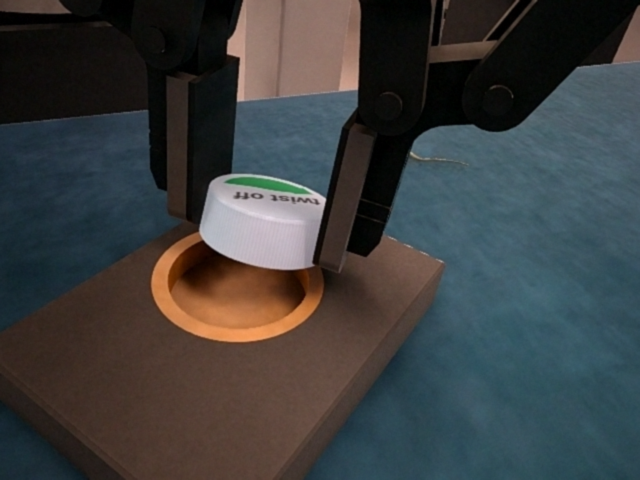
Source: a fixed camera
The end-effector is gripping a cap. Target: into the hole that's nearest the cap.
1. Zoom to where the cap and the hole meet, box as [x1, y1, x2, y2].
[110, 70, 400, 360]
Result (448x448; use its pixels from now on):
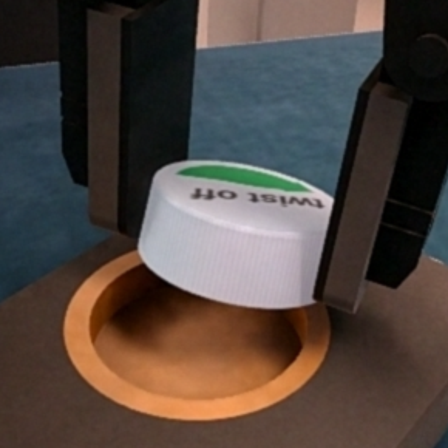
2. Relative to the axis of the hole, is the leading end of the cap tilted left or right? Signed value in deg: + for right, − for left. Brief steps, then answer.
Leading end at (237, 261)
10 mm back along its center line: (249, 206)
If it were straight, that would be at (240, 212)
The difference has a component of 9.5 px right
At about 6.21 px/mm, that's 9.5 / 6.21 = 1.5 mm
Its tail end leans asin(1.5 / 10) = 9° that way, so its leading end points left
Answer: -9
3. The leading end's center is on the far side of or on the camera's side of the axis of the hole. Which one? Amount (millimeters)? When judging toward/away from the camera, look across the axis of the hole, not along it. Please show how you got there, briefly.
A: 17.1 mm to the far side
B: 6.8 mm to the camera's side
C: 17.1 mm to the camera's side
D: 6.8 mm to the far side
Leading end at (237, 261), hole at (200, 319)
Gap along the axis ≈ 7.0 mm
Pushed straight in, it lands at (235, 293)
Its miss has a component of 26.6 px away from the camera
Scale that way ≈ 3.92 px/mm
Offset = 26.6 / 3.92 = 6.8 mm
Answer: D
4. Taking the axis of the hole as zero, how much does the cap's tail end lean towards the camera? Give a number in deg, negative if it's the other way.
-15
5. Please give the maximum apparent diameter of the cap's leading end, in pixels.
198 px
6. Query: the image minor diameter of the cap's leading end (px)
78 px
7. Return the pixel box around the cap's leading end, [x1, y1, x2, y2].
[138, 222, 332, 309]
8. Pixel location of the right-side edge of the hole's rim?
(307, 322)
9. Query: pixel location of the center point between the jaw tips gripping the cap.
(246, 211)
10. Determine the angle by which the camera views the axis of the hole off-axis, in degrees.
47°
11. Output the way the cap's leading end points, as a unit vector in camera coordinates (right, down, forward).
[-0.24, 0.90, 0.37]
